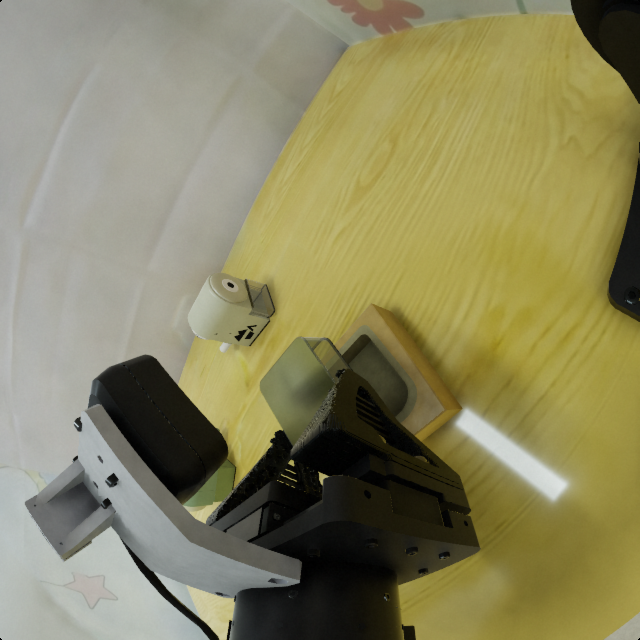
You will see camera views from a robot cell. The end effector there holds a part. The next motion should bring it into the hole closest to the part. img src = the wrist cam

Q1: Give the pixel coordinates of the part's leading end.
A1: (328, 396)

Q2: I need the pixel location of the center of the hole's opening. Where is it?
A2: (361, 388)

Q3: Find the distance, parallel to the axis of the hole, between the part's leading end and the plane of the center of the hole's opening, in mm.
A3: 27.5 mm

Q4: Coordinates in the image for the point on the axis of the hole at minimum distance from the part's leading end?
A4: (333, 386)

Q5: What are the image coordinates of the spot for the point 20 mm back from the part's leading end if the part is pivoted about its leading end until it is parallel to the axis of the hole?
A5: (303, 395)

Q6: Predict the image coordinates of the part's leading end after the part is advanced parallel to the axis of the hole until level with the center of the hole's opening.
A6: (357, 398)

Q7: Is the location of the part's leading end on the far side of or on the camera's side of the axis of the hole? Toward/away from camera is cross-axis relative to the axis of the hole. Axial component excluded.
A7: Far side

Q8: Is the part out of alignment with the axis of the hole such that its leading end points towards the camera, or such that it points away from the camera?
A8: Away

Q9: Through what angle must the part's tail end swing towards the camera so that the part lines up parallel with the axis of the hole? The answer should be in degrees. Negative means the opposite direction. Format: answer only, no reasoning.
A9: -9

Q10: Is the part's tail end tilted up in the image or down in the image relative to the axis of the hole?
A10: Down

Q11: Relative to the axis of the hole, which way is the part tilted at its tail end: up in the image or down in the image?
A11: Down

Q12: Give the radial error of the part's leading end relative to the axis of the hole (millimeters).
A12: 7.5 mm
